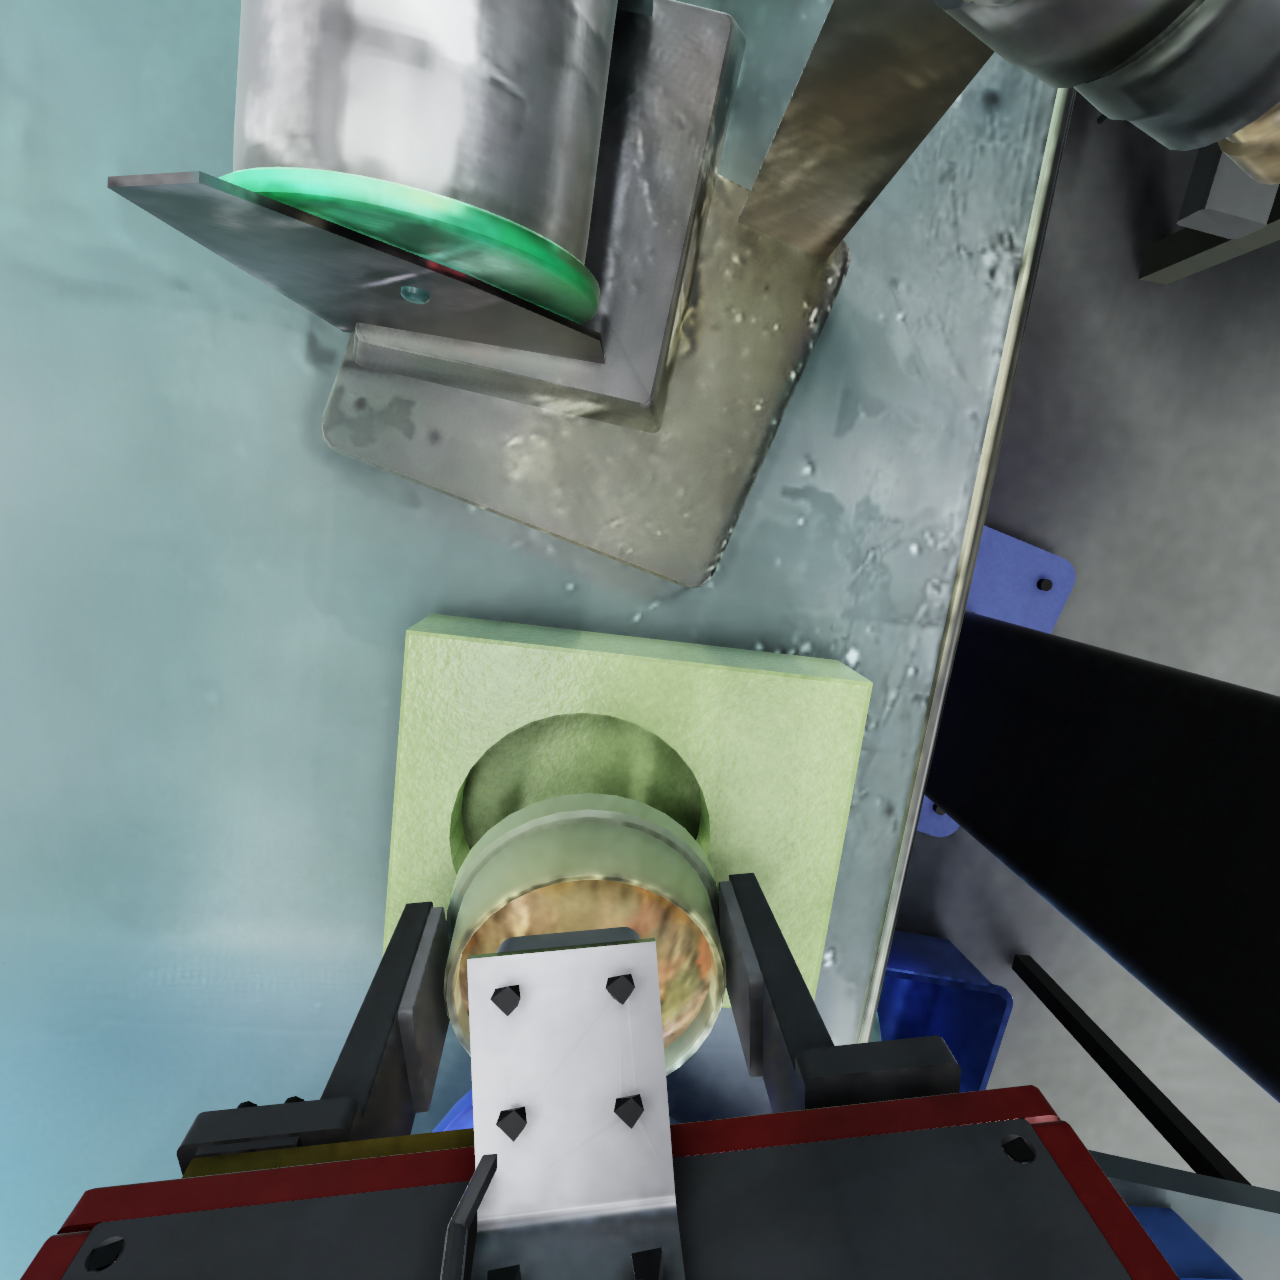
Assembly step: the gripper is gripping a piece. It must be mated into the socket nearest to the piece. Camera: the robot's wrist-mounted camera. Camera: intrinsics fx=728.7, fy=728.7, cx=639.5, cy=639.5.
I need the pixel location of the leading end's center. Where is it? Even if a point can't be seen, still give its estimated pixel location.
(586, 909)

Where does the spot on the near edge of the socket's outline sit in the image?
(586, 712)

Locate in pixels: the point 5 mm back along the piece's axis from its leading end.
(586, 921)

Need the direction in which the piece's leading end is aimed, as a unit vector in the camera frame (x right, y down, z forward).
[-0.08, -0.30, 0.95]

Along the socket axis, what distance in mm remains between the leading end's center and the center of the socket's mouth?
9.6 mm

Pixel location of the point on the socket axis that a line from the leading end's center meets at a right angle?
(580, 854)

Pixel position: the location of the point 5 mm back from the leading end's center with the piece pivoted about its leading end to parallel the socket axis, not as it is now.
(585, 919)

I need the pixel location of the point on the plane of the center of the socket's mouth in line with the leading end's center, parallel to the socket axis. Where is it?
(586, 891)

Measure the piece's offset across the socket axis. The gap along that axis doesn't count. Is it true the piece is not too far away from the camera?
No

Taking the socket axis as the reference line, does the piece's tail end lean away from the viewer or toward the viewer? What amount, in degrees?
Away, 7°

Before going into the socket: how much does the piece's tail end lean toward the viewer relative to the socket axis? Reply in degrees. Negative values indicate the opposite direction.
-7

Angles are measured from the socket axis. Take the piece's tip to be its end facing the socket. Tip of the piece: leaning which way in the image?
Left
